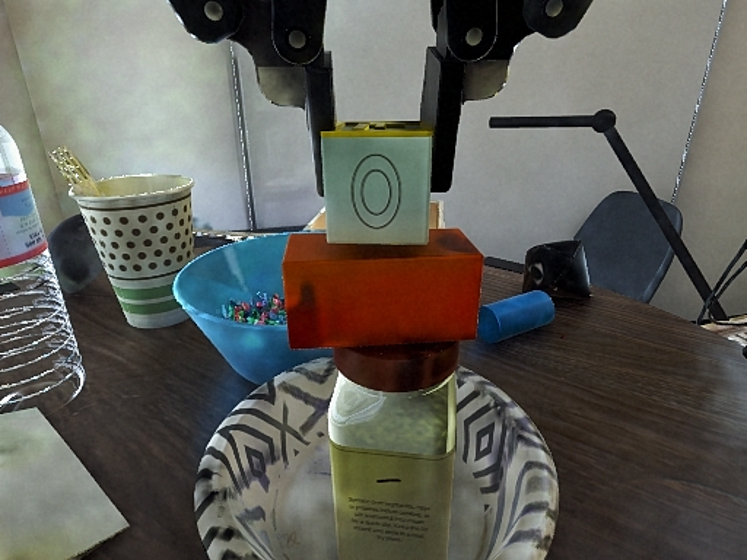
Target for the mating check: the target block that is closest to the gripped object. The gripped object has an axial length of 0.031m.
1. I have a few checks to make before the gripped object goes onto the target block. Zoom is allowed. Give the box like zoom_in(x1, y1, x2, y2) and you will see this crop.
zoom_in(210, 0, 620, 410)
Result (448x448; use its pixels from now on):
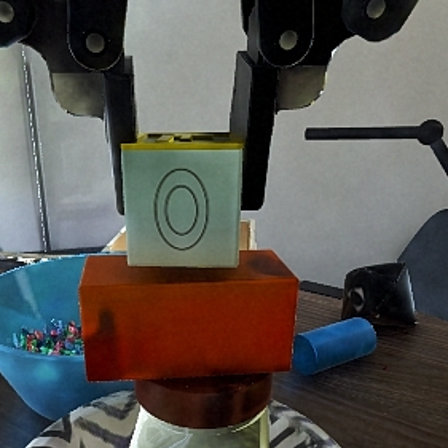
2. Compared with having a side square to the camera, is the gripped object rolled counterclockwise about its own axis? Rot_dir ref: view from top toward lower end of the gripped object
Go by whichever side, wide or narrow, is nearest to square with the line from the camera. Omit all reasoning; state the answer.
no
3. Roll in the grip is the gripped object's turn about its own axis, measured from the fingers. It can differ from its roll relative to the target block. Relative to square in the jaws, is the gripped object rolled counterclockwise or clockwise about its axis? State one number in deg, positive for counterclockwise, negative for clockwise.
-10
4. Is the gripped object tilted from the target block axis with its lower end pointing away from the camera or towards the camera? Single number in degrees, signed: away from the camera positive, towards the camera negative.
1
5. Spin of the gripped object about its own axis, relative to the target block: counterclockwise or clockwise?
clockwise
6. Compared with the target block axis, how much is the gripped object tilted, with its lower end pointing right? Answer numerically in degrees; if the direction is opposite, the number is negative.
1
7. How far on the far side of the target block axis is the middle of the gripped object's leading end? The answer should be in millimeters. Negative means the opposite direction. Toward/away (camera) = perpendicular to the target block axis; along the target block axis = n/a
0.2
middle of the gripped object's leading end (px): [186, 250]
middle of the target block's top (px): [185, 265]
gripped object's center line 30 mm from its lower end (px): [185, 141]
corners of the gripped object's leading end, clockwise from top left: [143, 236], [237, 237], [238, 268], [126, 266]
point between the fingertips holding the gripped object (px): [186, 200]
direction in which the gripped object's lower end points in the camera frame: [0.02, 0.92, 0.40]
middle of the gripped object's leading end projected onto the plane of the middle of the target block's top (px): [186, 265]
